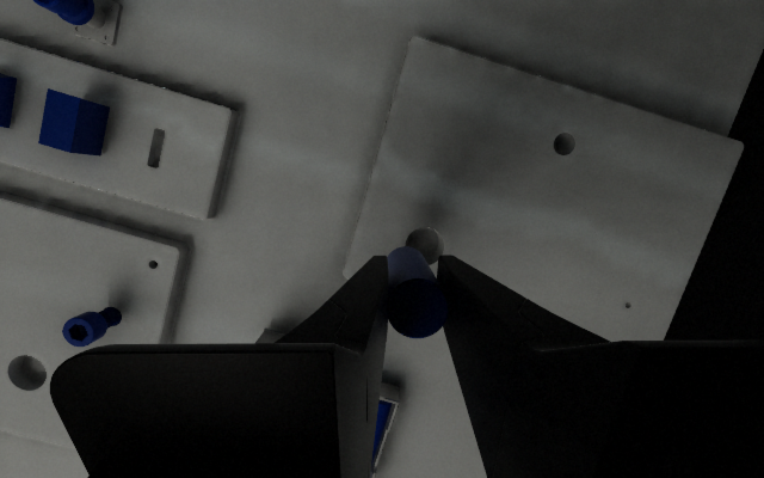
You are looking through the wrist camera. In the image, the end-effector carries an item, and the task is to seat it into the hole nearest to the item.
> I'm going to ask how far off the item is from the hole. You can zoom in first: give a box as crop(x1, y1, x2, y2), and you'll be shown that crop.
crop(300, 190, 460, 350)
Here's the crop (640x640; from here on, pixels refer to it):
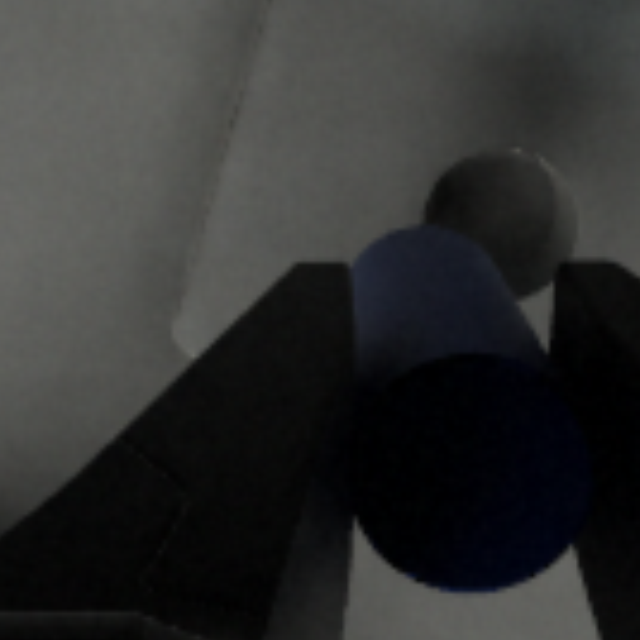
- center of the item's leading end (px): (422, 306)
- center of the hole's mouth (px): (500, 226)
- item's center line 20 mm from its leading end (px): (438, 360)
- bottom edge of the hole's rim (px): (499, 302)
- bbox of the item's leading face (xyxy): [340, 225, 505, 386]
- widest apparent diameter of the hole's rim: 155 px
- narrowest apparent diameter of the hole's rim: 150 px
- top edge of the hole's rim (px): (502, 149)
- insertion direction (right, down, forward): [-0.02, -0.14, 0.99]
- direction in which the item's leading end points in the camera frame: [0.00, -0.15, 0.99]

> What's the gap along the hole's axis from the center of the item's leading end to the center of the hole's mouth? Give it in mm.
Can't tell exactly when looking along the axis: probably 11 to 28 mm. A look from the side would help.
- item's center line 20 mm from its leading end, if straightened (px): (442, 358)
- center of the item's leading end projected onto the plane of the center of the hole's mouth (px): (408, 269)

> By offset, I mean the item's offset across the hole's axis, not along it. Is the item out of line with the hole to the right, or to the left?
left

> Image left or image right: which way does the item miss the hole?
Image left

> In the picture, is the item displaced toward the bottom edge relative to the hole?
Yes

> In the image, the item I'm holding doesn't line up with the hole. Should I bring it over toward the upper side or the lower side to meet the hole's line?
upper
